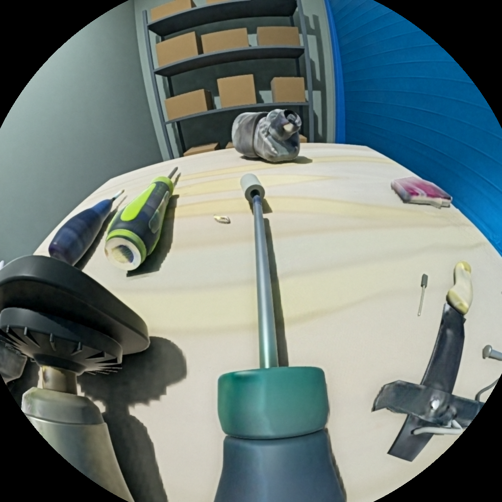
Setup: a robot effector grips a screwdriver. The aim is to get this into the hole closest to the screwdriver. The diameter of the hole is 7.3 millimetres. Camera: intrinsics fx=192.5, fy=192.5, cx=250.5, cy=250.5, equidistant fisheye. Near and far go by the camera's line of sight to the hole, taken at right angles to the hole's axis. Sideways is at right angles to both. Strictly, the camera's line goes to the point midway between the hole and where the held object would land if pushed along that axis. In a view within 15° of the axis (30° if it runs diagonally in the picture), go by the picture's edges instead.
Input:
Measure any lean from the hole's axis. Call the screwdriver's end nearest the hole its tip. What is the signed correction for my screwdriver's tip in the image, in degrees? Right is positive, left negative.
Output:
-9°
